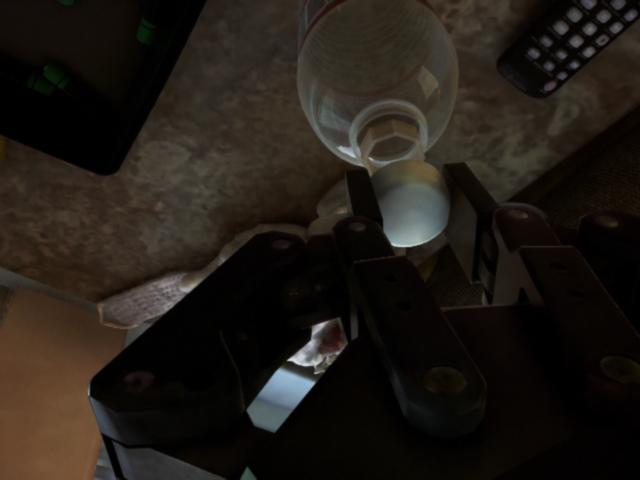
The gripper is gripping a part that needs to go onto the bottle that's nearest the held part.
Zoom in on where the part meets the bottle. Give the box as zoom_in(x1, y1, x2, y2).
zoom_in(320, 110, 490, 280)
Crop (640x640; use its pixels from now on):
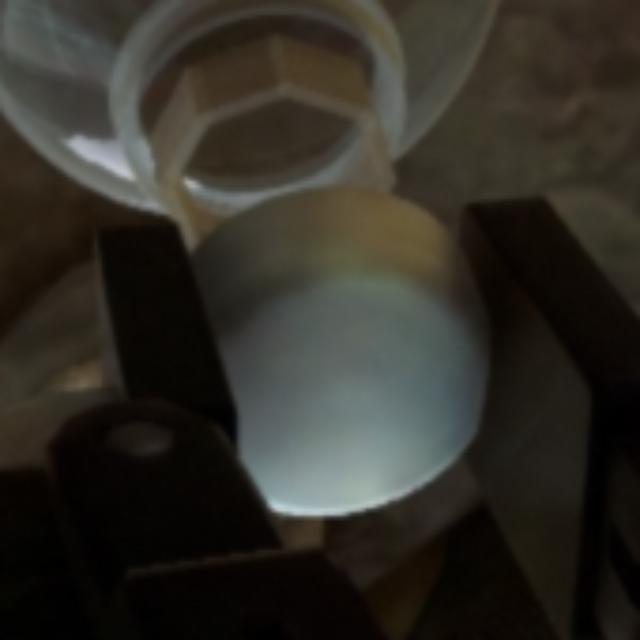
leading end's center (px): (316, 323)
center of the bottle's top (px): (277, 184)
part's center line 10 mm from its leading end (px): (338, 391)
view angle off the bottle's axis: 38°
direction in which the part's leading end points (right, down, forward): [-0.05, -0.61, 0.79]
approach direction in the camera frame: [-0.03, -0.71, 0.70]
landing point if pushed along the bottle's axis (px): (288, 196)
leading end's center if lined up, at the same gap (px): (304, 311)
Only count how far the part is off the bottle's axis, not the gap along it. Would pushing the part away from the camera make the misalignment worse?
Yes
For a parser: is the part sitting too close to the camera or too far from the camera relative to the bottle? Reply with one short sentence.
It is too far from the camera.
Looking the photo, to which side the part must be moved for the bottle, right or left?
Left
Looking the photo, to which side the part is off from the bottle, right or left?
Right
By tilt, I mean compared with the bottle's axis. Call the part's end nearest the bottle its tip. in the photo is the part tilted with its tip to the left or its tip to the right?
left
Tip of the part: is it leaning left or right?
Left.
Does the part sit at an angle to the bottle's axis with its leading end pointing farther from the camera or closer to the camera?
farther
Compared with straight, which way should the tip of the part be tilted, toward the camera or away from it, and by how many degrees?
Toward the camera, 7°
